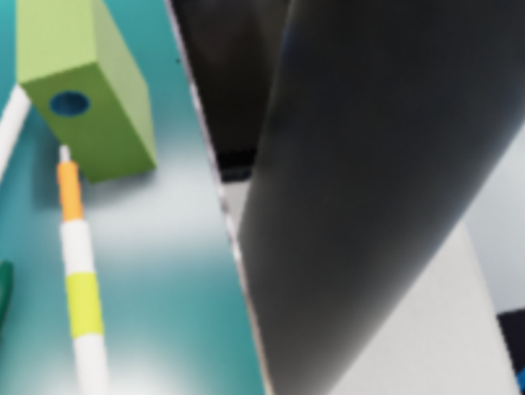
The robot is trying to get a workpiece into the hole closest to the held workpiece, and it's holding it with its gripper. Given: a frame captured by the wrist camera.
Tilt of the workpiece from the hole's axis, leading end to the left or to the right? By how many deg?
Left, 4°
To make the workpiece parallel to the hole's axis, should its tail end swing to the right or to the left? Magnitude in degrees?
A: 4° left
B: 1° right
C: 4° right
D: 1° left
A
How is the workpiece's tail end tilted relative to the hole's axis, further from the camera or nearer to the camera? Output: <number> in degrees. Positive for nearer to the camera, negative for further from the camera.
0
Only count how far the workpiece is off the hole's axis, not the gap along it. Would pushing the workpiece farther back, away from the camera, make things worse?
Yes
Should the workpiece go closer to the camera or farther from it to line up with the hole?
Closer
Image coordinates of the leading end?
(64,147)
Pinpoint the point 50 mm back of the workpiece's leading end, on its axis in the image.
(85,312)
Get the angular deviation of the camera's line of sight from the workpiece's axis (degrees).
56°
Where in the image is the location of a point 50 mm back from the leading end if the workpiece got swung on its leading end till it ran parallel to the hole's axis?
(71,313)
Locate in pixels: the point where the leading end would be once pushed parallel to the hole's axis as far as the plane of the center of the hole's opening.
(62,115)
